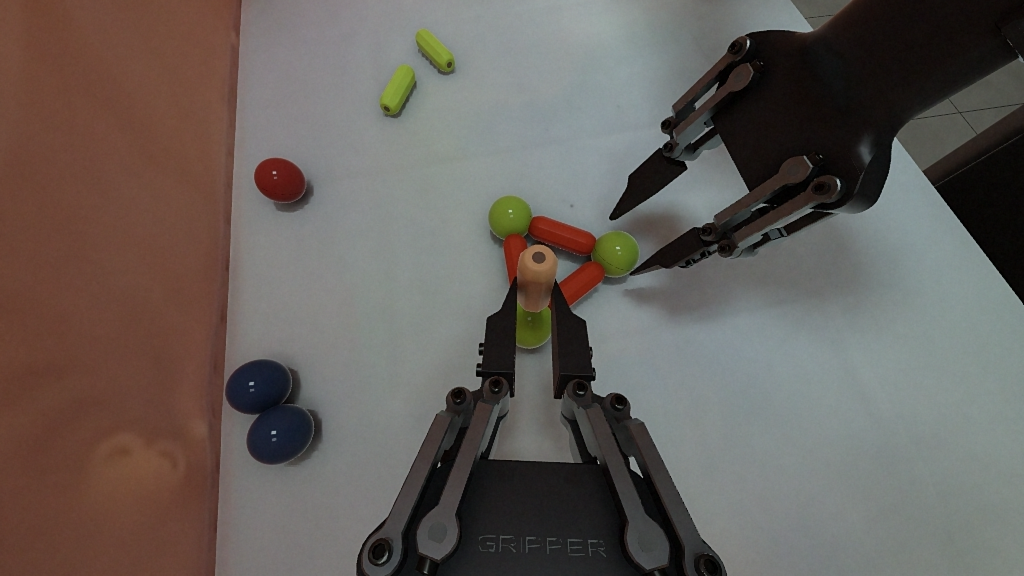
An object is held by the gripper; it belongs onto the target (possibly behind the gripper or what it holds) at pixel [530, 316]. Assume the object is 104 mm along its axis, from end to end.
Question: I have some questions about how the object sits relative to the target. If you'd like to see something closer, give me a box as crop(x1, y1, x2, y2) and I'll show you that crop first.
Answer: crop(480, 250, 580, 350)
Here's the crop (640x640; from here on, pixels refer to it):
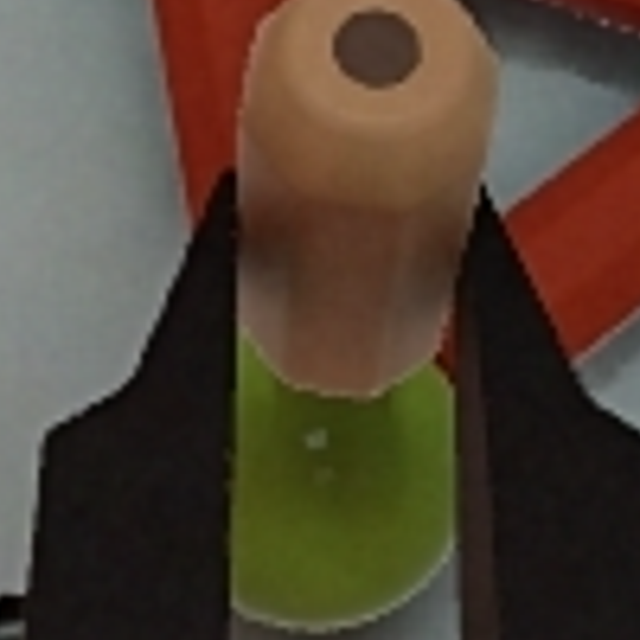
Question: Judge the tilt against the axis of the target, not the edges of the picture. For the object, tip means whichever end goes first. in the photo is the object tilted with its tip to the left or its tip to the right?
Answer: right
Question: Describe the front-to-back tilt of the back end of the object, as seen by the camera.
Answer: Leaning away from the camera
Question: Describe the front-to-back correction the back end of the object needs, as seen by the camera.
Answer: Leaning toward the camera
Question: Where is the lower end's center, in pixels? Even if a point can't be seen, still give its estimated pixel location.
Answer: (326, 422)
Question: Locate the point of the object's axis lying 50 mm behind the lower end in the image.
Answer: (353, 214)
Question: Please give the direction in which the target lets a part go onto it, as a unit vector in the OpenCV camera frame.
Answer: [-0.01, 0.34, 0.94]
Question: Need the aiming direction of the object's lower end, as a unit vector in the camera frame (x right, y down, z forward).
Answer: [0.01, 0.40, 0.92]
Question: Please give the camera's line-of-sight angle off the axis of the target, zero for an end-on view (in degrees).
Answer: 15°
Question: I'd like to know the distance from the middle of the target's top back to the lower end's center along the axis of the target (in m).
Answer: 0.0021 m
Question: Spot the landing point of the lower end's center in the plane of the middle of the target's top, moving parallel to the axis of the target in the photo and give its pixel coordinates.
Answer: (325, 427)
